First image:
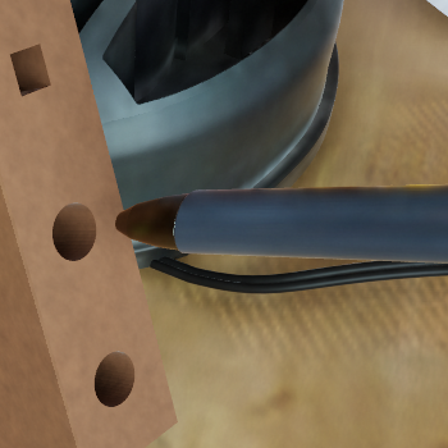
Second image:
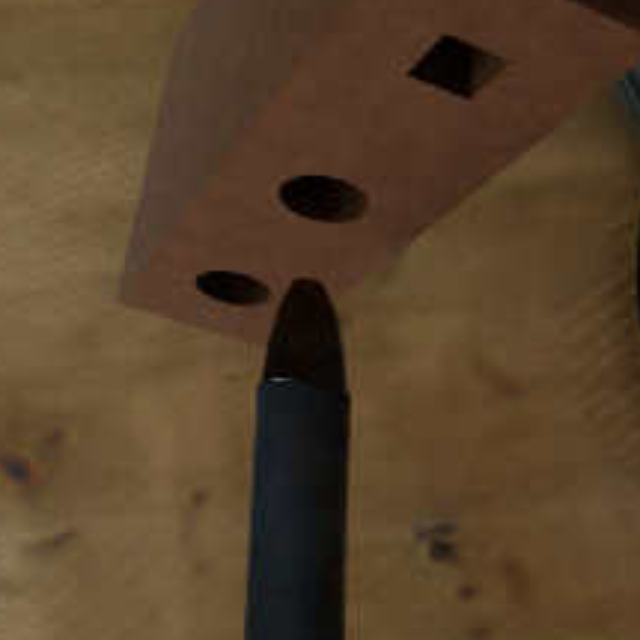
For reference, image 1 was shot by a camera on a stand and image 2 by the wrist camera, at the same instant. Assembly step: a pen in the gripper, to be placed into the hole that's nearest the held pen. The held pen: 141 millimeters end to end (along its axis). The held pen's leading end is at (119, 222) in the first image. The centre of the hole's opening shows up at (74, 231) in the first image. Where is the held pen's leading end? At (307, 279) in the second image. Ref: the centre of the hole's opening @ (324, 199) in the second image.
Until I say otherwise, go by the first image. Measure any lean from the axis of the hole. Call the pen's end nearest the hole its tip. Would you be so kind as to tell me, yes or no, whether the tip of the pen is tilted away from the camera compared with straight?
No
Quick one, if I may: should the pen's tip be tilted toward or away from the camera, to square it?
Away
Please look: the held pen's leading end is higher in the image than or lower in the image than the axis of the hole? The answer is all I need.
higher
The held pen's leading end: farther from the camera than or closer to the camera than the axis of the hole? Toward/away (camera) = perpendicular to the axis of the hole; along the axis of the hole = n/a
closer
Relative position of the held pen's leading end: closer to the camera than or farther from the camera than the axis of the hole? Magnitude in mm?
2 mm closer
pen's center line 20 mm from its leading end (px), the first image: (240, 223)
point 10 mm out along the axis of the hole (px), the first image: (119, 231)
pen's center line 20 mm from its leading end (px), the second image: (300, 460)
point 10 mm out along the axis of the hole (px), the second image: (313, 275)
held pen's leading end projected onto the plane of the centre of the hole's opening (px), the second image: (320, 188)
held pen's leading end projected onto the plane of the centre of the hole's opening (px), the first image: (66, 223)
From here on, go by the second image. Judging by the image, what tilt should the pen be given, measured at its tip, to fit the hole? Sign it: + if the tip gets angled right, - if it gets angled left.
5.7°
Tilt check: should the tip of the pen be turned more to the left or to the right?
right
